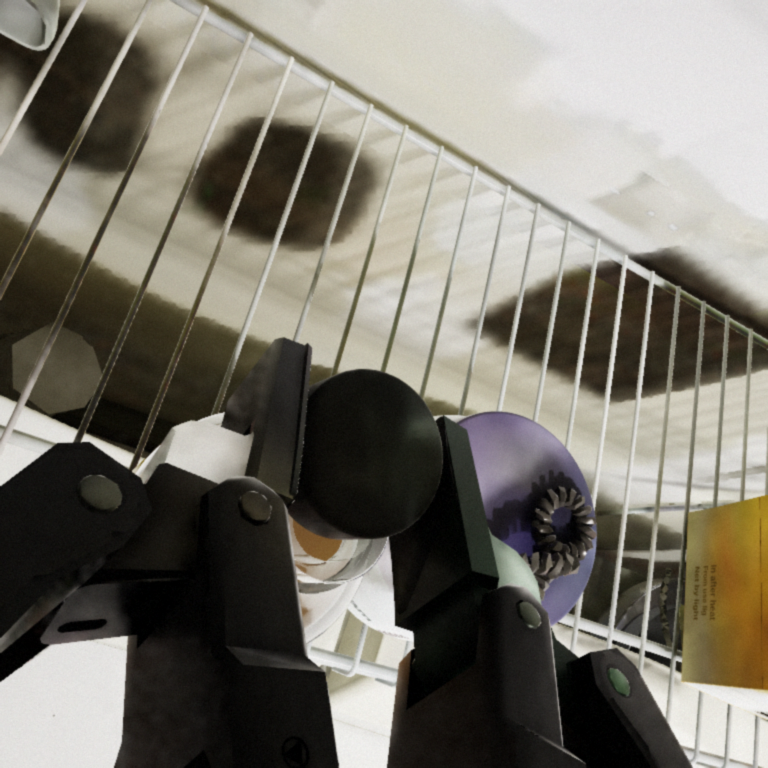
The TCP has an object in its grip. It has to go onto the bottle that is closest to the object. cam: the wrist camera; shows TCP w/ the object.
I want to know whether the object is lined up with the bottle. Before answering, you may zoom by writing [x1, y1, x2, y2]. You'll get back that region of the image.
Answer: [120, 260, 560, 700]
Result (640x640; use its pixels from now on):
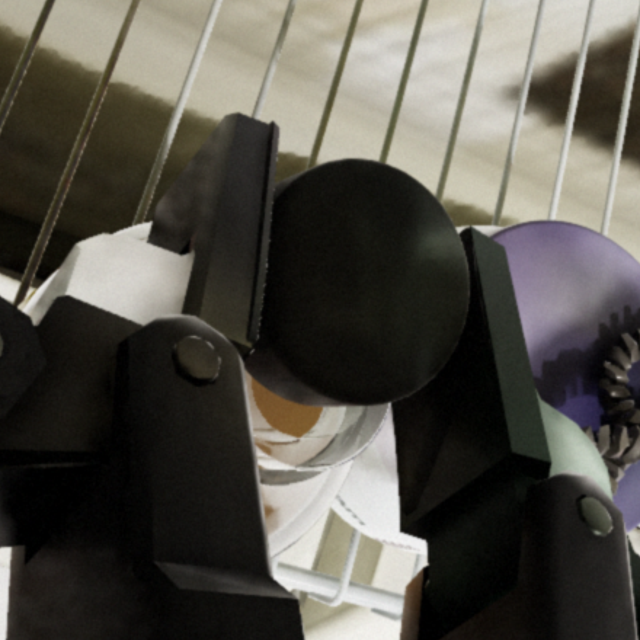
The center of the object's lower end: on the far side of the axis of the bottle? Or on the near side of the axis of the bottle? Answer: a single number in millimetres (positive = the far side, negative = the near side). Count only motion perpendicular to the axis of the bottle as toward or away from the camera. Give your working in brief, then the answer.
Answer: Leading end at x=323, y=288, bottle at x=318, y=379
Gap along the axis ≈ 9.8 mm
Pushed straight on, it lands at x=295, y=296
Its miss has a component of 6.9 px to the near side
Scale that way ≈ 6.71 px/mm
Offset = 6.9 / 6.71 = 1.0 mm
=> -1.0
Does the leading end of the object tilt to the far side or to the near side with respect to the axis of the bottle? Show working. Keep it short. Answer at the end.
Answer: If it were straight, the object would be seen about 25° from end-on
It's seen about 27° from end-on
Its rear end leans 27 - 25 = 2° to the far side, so its leading end points to the near side
=> Near side
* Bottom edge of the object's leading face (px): x=344, y=404
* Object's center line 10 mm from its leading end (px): x=360, y=280
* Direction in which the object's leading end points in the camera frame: [-0.50, 0.19, 0.85]
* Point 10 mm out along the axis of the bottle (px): x=348, y=375
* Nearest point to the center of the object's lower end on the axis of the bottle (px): x=348, y=375
